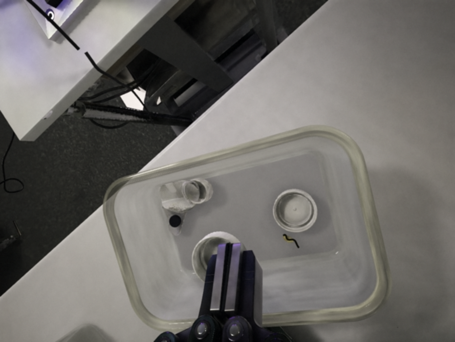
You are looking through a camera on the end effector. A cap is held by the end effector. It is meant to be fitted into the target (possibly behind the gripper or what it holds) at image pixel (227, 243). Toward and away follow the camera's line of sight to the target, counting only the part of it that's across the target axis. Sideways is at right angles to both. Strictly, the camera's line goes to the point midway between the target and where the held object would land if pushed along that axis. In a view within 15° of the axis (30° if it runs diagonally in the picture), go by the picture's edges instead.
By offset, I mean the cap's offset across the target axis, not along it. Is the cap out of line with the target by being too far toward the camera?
No
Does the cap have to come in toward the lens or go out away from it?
in
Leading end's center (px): (221, 255)
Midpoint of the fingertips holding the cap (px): (237, 249)
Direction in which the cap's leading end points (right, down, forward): [0.23, -0.07, 0.97]
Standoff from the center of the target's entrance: 2.9 mm
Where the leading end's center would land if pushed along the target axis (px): (222, 253)
